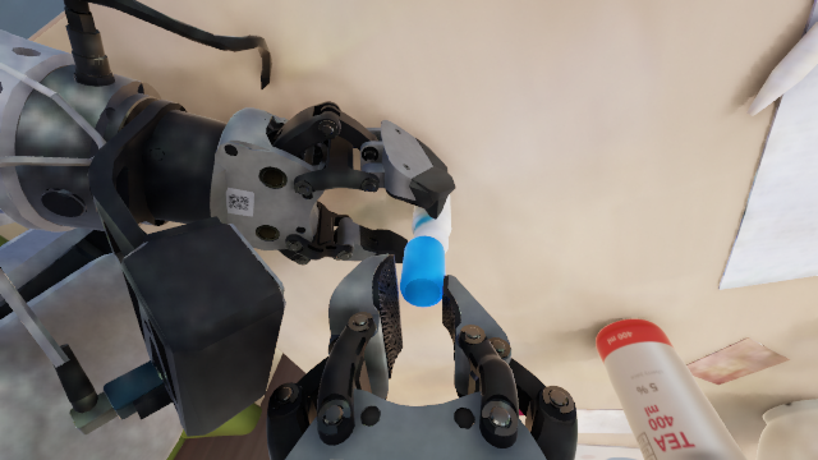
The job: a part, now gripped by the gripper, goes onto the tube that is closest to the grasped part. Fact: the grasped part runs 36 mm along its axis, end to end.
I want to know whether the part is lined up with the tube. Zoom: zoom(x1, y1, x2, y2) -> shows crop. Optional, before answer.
zoom(340, 200, 470, 330)
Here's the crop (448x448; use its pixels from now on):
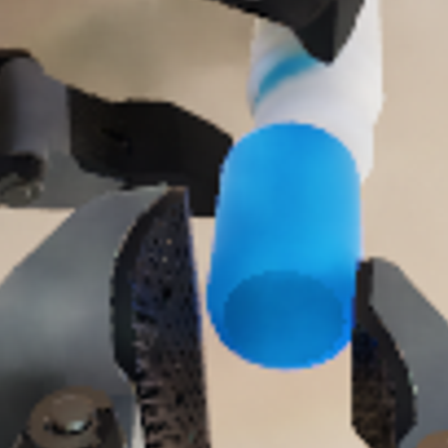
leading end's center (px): [290, 180]
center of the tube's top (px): [311, 159]
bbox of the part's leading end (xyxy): [221, 121, 359, 236]
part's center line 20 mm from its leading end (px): [287, 251]
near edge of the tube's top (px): [314, 111]
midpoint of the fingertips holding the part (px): [278, 279]
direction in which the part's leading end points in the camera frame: [0.07, -0.50, 0.86]
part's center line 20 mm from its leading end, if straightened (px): [285, 264]
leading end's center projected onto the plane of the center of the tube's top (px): [291, 170]
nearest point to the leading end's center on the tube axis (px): [311, 170]

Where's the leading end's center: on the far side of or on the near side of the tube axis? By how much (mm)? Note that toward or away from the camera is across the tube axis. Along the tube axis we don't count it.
3 mm to the far side

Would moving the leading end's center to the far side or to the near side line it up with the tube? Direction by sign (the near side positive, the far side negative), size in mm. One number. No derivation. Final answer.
3

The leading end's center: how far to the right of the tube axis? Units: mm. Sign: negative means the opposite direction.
-4

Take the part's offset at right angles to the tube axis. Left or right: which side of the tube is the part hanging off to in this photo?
left

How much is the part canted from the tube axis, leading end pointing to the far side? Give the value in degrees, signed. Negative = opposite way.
8.0
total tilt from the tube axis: 8.0 degrees
